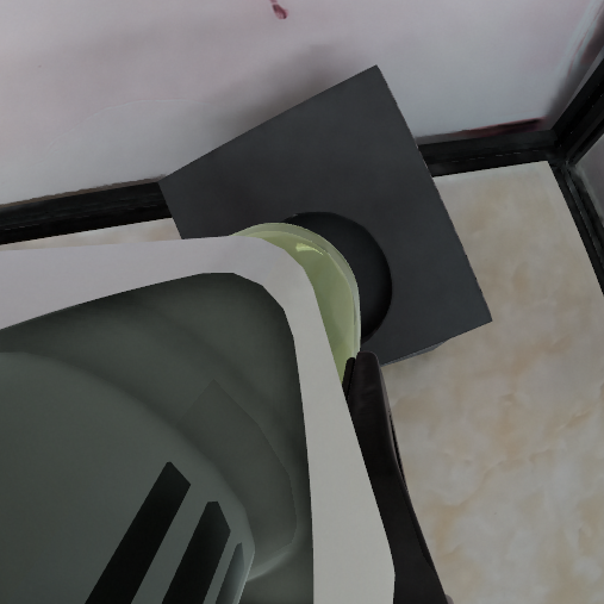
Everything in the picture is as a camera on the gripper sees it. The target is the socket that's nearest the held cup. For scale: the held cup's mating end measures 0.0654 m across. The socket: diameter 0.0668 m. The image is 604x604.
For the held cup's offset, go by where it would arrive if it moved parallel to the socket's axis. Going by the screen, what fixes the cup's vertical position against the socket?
Bring it lower
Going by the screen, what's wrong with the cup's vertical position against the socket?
It's high
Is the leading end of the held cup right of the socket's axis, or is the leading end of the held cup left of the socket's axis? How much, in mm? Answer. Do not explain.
Left, 8 mm
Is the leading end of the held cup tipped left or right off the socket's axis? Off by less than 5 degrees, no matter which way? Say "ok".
ok
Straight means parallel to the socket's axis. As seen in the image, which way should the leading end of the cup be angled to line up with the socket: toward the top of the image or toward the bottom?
bottom
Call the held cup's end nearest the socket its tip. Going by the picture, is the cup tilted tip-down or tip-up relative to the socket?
tip-up
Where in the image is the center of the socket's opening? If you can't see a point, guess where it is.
[318, 285]
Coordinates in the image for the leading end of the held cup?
[283, 294]
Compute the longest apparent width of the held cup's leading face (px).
152 px
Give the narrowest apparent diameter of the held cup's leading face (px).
131 px
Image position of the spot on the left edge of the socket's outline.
[248, 280]
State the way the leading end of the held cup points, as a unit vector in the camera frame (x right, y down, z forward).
[0.22, -0.27, 0.94]
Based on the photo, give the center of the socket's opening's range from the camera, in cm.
23.3 cm
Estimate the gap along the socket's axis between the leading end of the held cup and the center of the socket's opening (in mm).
27 mm
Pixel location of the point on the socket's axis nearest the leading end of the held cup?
[301, 299]
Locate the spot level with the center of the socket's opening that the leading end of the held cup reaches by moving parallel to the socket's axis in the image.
[302, 281]
